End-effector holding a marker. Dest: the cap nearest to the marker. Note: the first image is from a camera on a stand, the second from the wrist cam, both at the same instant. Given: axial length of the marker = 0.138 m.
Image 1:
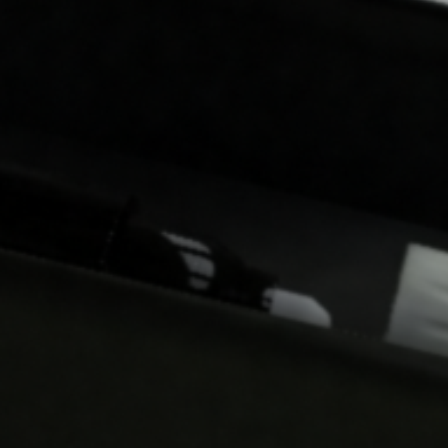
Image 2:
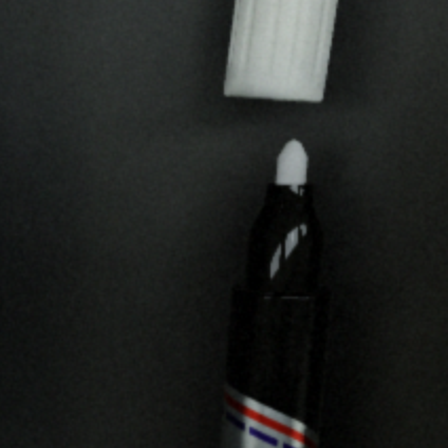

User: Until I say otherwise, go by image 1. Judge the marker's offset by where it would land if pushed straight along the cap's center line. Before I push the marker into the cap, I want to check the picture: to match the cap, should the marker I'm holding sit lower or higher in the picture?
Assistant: higher
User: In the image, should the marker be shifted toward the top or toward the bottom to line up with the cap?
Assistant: Toward the top
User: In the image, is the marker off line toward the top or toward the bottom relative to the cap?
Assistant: Toward the bottom
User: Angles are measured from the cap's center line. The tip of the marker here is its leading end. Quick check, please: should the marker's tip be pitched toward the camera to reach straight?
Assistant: Yes
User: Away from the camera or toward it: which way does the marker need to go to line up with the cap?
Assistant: away
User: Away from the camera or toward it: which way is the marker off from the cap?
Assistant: toward
